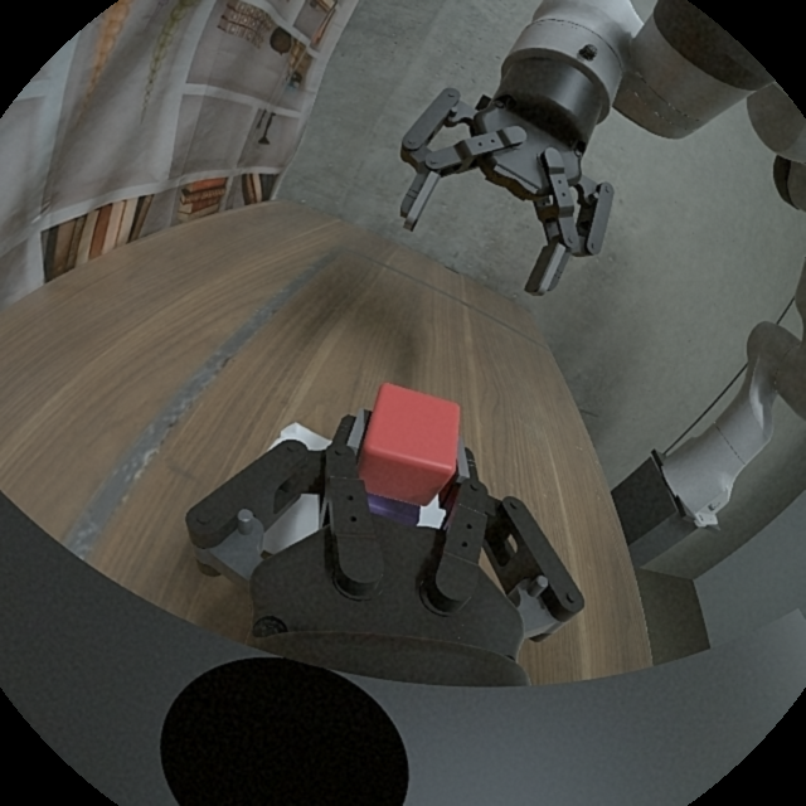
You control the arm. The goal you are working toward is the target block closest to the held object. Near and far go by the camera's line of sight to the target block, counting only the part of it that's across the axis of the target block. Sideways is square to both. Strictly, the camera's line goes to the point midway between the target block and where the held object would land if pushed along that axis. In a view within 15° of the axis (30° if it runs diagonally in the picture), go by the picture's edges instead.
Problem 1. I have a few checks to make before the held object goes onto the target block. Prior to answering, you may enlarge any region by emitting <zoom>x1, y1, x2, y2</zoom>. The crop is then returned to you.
<zoom>290, 400, 490, 600</zoom>
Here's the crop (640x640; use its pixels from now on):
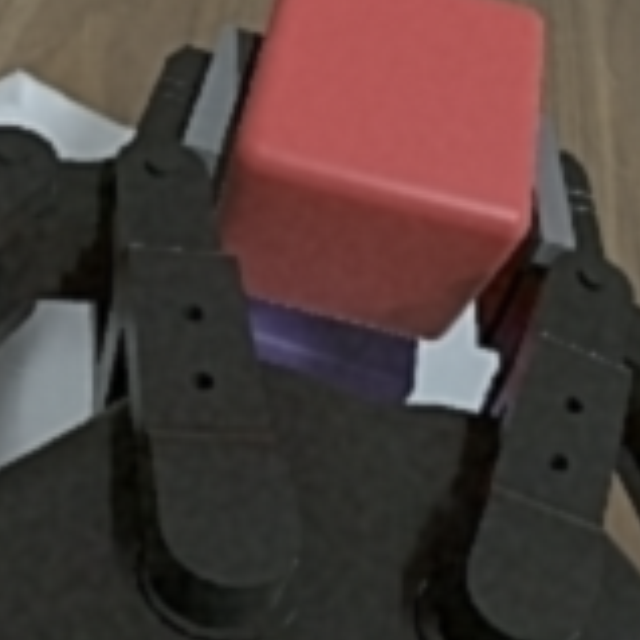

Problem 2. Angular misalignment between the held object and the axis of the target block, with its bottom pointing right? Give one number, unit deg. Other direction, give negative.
5

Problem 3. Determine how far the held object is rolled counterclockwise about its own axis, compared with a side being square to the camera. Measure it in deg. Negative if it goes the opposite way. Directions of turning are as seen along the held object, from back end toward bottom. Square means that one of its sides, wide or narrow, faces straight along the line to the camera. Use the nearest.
12

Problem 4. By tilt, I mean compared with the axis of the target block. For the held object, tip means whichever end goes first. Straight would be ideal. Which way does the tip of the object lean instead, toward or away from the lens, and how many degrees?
Away from the lens, 13°

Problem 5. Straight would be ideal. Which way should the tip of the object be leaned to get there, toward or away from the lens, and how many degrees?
Toward the lens, 13°

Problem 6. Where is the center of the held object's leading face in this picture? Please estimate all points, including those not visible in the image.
(341, 213)

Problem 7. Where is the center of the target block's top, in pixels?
(325, 265)

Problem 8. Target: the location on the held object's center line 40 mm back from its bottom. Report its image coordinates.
(404, 80)

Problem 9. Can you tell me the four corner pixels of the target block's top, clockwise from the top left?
(241, 148), (429, 219), (417, 391), (200, 318)

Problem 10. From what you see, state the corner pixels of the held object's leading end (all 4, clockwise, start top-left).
(252, 89), (465, 148), (439, 347), (199, 285)

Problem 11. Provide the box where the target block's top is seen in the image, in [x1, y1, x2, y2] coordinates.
[200, 148, 429, 391]

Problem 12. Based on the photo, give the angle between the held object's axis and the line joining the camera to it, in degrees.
32 degrees

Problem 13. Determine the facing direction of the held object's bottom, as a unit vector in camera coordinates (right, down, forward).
[-0.24, 0.62, 0.74]

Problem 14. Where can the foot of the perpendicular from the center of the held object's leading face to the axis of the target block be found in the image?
(357, 220)

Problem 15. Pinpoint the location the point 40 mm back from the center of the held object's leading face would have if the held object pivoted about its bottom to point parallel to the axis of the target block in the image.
(448, 57)
